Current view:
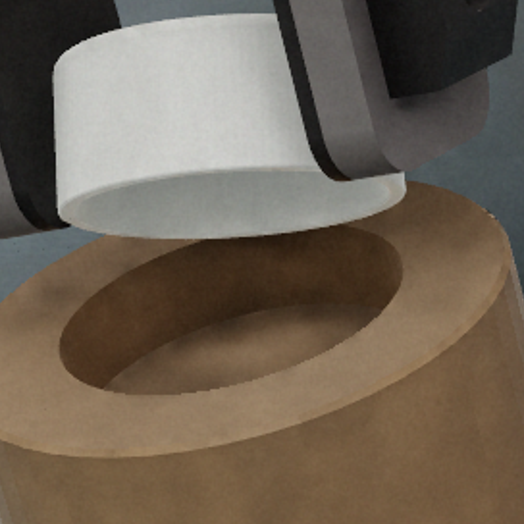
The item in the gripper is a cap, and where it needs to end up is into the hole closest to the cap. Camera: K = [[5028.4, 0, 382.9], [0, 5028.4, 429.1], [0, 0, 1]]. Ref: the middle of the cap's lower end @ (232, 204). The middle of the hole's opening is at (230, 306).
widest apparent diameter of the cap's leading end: 347 px
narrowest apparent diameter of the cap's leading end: 69 px
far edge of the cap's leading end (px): (216, 239)
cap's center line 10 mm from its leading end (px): (225, 95)
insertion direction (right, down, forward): [0.23, 0.86, 0.44]
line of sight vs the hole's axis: 65 deg
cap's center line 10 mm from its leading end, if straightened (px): (203, 104)
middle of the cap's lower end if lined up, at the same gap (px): (201, 204)
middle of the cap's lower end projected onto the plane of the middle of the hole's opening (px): (260, 307)
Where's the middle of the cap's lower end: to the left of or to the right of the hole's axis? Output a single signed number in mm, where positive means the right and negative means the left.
2.6
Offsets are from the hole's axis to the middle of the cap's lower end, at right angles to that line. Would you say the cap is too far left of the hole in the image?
No
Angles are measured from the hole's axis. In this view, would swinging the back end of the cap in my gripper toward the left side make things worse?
No
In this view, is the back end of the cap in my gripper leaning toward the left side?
No
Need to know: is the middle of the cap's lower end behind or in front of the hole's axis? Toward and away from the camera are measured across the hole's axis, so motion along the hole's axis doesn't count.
in front
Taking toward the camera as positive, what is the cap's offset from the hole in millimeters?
1.9 mm
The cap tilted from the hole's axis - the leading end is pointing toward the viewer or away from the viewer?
toward
